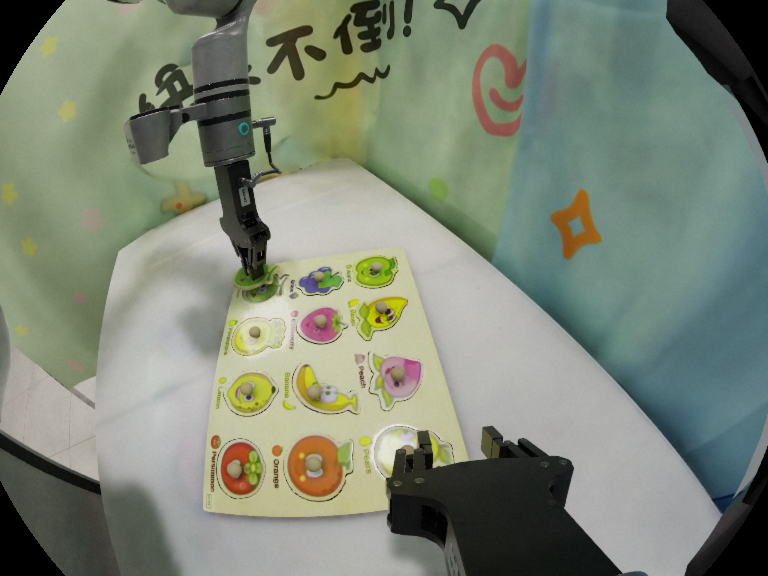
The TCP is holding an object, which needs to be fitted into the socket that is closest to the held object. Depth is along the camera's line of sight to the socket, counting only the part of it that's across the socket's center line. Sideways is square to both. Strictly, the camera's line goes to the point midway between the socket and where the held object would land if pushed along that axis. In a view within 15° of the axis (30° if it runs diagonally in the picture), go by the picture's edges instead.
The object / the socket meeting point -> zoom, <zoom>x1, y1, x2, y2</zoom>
<zoom>220, 240, 320, 340</zoom>
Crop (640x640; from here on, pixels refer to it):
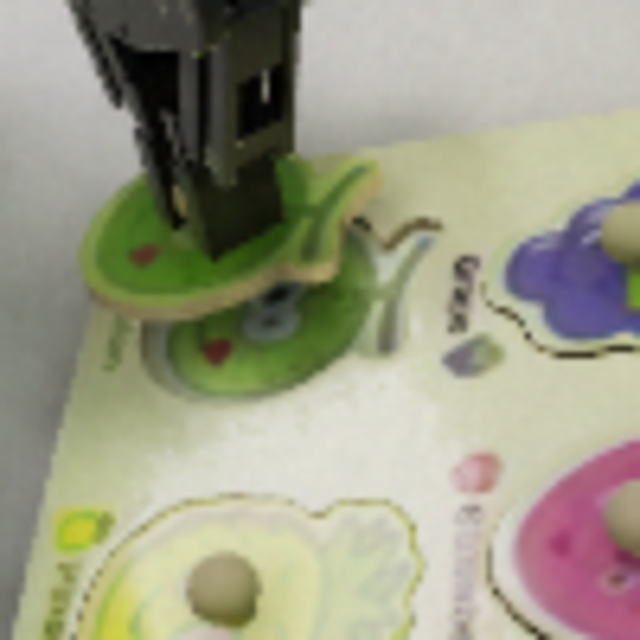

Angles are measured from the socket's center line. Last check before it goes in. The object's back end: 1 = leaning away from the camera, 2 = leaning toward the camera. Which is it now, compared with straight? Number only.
1

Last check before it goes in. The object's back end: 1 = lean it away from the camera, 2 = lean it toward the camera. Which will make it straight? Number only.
2

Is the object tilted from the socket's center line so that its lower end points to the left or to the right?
Left

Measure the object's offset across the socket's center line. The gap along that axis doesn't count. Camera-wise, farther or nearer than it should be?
Farther

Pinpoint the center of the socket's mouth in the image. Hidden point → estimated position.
(291,292)

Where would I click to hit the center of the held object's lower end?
(234,230)

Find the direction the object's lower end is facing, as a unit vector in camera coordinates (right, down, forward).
[0.00, 0.78, 0.62]

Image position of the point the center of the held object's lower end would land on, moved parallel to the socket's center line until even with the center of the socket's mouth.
(243,252)
